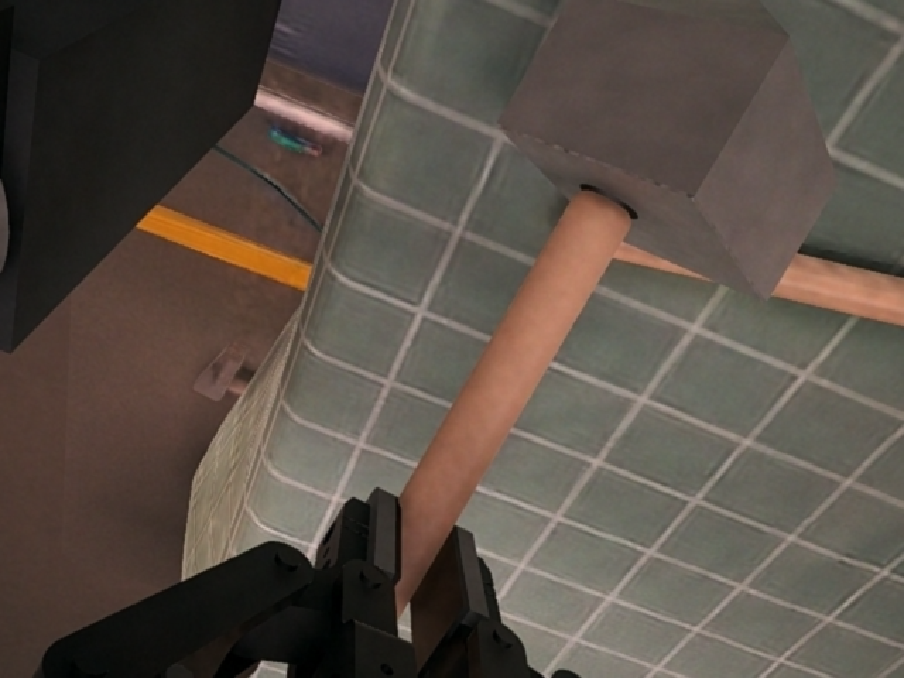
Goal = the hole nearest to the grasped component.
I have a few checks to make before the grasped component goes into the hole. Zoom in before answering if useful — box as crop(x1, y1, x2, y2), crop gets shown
crop(470, 110, 730, 370)
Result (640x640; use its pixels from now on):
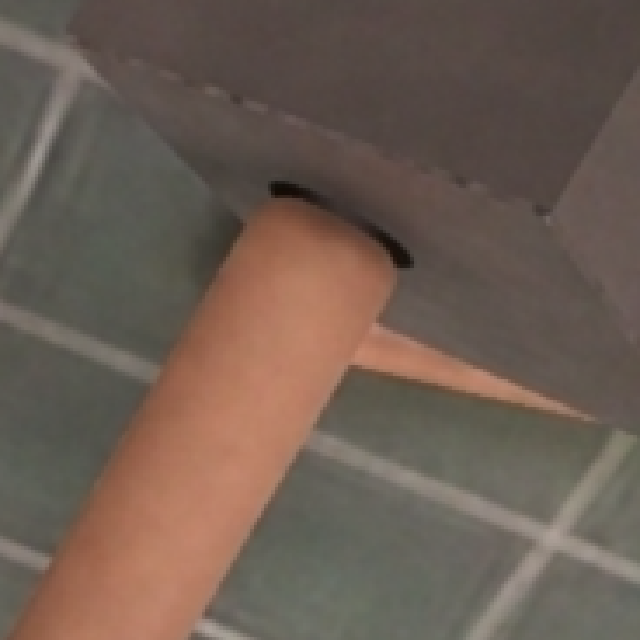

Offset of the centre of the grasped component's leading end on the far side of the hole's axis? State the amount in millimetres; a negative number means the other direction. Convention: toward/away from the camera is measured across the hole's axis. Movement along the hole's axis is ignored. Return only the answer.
-7

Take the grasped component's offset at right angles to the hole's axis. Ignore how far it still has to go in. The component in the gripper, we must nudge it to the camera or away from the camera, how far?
Away from the camera, 7 mm.

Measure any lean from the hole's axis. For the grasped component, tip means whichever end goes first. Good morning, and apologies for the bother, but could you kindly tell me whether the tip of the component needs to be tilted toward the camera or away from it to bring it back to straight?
Away

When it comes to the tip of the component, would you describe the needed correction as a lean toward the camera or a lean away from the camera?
Away
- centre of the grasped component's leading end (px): (338,224)
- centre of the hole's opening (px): (340,225)
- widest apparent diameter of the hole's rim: 166 px
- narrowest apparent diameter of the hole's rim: 36 px
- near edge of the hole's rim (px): (350,209)
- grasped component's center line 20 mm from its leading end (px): (235,401)
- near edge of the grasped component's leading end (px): (344,215)
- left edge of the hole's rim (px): (268,184)
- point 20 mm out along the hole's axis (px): (240,394)
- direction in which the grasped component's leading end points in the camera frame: [0.49, -0.86, -0.11]
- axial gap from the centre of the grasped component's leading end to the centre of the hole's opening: 2 mm
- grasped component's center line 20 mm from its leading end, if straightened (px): (234,399)
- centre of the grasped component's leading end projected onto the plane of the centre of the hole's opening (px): (346,210)
